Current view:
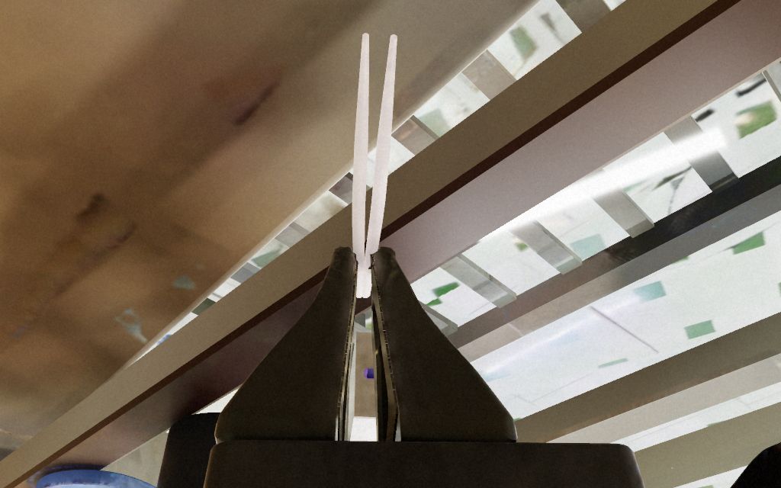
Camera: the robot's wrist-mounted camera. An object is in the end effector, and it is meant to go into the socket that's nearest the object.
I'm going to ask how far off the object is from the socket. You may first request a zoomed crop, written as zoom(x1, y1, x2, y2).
zoom(240, 200, 470, 430)
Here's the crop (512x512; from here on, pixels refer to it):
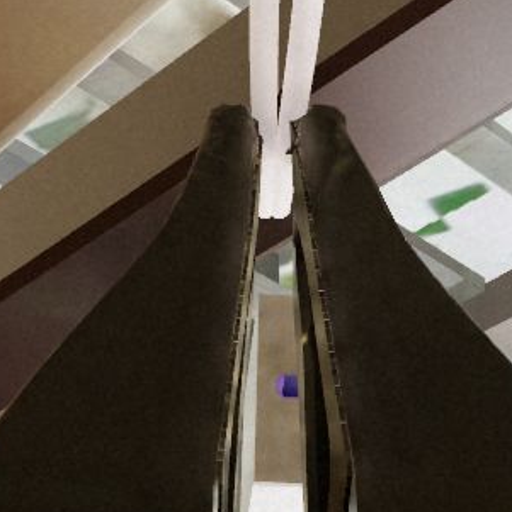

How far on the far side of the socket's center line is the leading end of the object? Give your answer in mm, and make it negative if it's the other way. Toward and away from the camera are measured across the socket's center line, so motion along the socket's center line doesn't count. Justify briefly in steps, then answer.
Leading end at (272, 208), socket at (299, 386)
Gap along the axis ≈ 47.6 mm
Pushed straight in, it lands at (248, 385)
Its miss has a component of 7.3 px nearer to the camera
Scale that way ≈ 5.37 px/mm
Offset = 7.3 / 5.37 = 1.4 mm
=> -1.4

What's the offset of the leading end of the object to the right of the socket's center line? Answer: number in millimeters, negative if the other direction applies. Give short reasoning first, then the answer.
Leading end at (272, 208), socket at (299, 386)
Gap along the axis ≈ 47.6 mm
Pushed straight in, it lands at (248, 385)
Its miss has a component of 51.3 px to the left
Scale that way ≈ 6.15 px/mm
Offset = 51.3 / 6.15 = 8.3 mm
=> -8.3

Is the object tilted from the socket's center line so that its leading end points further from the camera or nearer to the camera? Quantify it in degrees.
Further, 18°

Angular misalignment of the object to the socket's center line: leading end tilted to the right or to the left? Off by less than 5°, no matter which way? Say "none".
none
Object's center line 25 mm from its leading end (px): (276, 137)
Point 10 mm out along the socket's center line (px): (305, 354)
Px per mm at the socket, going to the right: 6.1
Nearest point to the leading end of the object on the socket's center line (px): (333, 209)
